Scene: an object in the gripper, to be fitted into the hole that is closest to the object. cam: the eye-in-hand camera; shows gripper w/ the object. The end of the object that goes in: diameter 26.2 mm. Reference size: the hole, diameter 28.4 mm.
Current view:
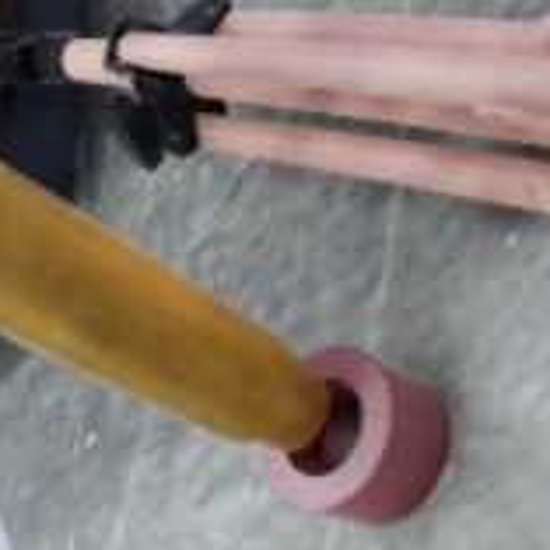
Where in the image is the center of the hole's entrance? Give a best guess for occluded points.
[322, 427]
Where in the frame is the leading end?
[298, 413]
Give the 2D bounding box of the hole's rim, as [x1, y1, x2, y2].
[284, 378, 362, 477]
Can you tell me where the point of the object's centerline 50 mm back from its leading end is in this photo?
[183, 350]
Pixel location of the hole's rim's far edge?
[289, 415]
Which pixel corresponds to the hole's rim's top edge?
[340, 379]
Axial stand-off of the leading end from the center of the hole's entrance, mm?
4 mm
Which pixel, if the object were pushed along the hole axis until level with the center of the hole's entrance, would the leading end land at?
[306, 416]
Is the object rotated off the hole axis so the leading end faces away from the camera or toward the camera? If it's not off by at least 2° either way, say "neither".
neither
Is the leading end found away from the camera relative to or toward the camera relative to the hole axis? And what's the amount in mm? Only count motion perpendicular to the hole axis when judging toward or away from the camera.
away, 7 mm
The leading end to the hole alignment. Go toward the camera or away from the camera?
toward
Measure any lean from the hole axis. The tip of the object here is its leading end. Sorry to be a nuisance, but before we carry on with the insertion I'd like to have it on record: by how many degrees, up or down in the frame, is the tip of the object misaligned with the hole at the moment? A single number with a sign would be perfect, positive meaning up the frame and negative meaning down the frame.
-6°
